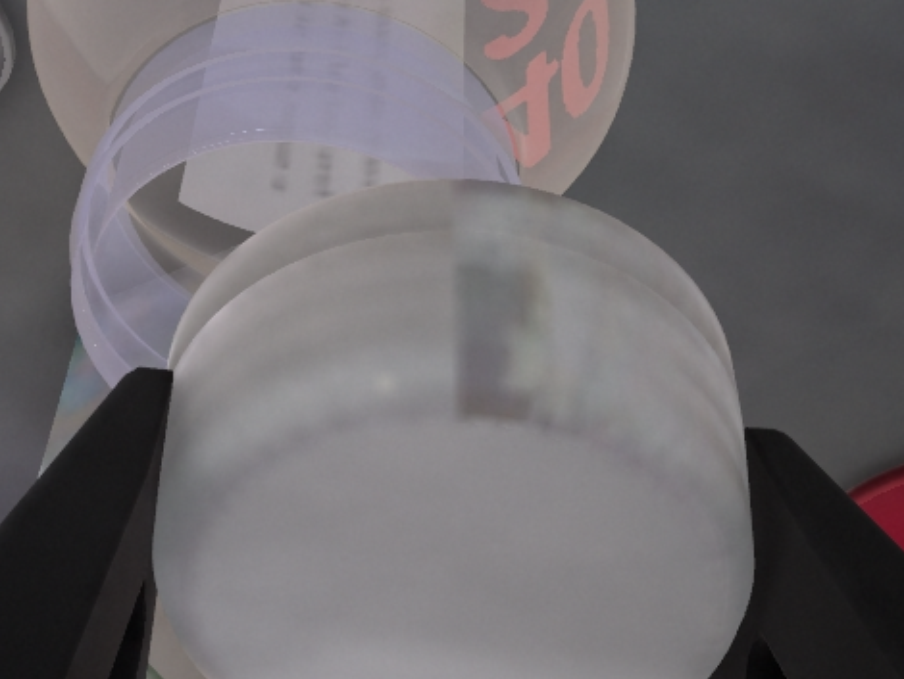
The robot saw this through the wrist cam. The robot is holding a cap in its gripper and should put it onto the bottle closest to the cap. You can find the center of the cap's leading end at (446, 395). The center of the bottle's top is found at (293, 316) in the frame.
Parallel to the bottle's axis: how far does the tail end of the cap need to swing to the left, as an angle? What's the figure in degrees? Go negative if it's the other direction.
+1.2

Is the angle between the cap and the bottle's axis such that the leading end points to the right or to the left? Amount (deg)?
1.2° left

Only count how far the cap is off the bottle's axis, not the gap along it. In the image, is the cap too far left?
No

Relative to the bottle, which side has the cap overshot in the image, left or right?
Right

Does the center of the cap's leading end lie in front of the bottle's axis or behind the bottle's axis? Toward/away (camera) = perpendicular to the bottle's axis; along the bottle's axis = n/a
Behind

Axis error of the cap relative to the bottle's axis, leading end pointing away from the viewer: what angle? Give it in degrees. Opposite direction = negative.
+0.3

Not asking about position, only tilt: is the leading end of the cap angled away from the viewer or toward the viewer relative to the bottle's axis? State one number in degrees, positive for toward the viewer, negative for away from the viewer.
-0.3

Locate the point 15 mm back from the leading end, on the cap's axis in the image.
(447, 545)

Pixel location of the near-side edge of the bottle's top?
(299, 129)

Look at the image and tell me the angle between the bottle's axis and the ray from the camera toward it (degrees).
40.8

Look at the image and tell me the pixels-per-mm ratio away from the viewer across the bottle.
9.9

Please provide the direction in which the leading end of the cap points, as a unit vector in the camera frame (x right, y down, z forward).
[0.07, -0.60, 0.79]

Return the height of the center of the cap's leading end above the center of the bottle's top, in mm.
5

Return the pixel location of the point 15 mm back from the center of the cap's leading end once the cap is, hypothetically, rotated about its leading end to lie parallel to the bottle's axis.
(443, 545)

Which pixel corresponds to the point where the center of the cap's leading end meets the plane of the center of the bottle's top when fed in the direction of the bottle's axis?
(446, 347)

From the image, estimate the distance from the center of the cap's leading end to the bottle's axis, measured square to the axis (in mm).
12
